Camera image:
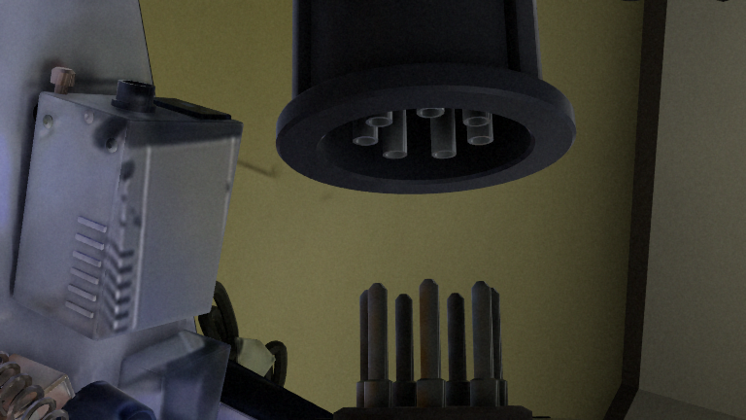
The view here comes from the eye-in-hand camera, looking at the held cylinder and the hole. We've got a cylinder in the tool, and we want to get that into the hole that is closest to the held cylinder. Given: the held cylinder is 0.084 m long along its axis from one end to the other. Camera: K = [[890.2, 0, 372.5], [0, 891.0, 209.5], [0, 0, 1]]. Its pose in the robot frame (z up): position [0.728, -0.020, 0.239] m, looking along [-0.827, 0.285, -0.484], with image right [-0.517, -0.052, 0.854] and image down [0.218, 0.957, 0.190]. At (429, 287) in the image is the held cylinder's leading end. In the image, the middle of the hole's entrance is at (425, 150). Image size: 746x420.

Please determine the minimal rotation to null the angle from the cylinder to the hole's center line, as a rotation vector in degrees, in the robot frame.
[3, 0, -4]
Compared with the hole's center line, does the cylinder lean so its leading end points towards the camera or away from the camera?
towards
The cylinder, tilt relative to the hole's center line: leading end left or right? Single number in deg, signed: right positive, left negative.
+0.5
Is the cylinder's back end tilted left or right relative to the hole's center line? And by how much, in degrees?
left, 0.5°
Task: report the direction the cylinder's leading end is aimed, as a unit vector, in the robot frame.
[-0.38, -0.88, -0.29]
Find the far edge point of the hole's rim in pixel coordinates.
(426, 182)
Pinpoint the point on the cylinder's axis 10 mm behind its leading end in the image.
(431, 393)
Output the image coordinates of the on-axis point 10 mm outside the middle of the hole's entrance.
(428, 246)
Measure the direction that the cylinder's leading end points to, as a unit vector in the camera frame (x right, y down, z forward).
[-0.01, -0.98, 0.20]
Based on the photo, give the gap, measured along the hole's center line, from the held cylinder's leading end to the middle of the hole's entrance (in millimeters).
14 mm
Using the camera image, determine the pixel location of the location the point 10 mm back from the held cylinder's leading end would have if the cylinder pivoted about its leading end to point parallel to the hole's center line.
(432, 392)
